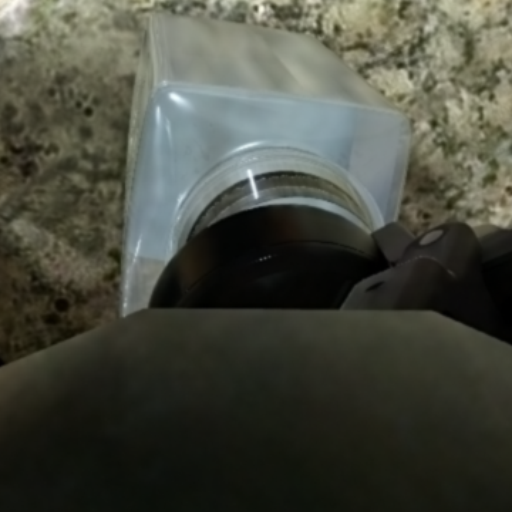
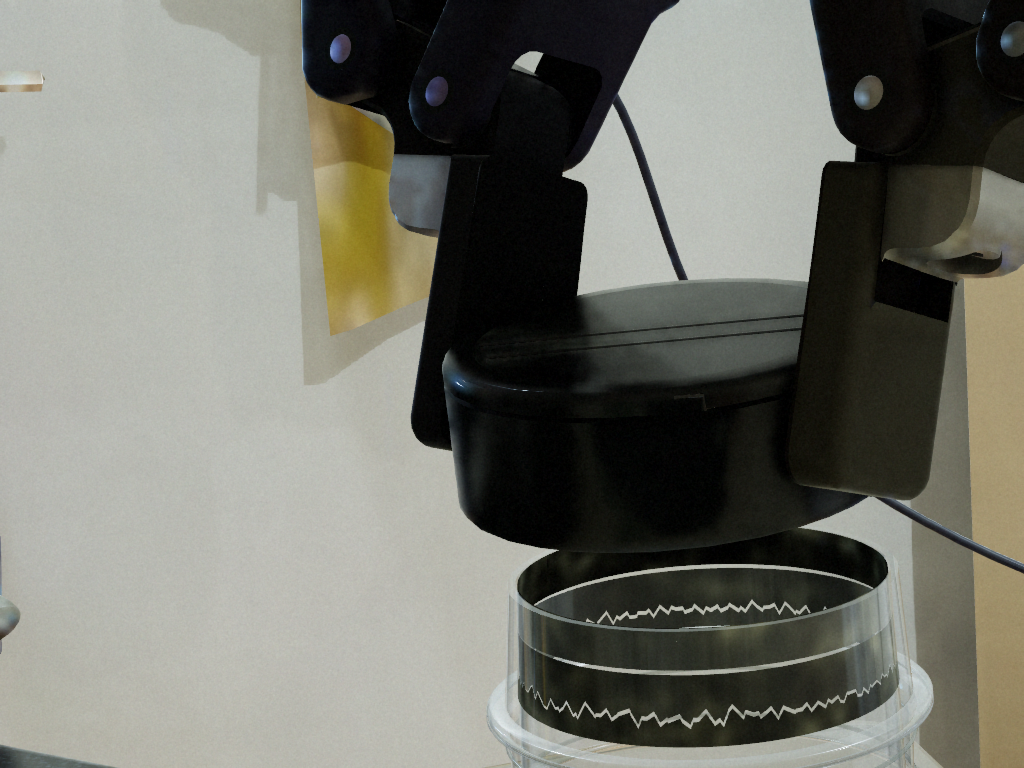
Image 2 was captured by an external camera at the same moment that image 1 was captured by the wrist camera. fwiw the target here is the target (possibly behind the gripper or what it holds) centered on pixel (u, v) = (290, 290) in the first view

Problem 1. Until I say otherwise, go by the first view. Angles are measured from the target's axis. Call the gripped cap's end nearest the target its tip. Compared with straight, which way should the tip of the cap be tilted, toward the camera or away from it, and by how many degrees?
Away from the camera, 4°
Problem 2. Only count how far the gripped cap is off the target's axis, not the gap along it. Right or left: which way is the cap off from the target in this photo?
It's off to the left.
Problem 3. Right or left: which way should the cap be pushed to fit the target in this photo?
It should be pushed to the right.
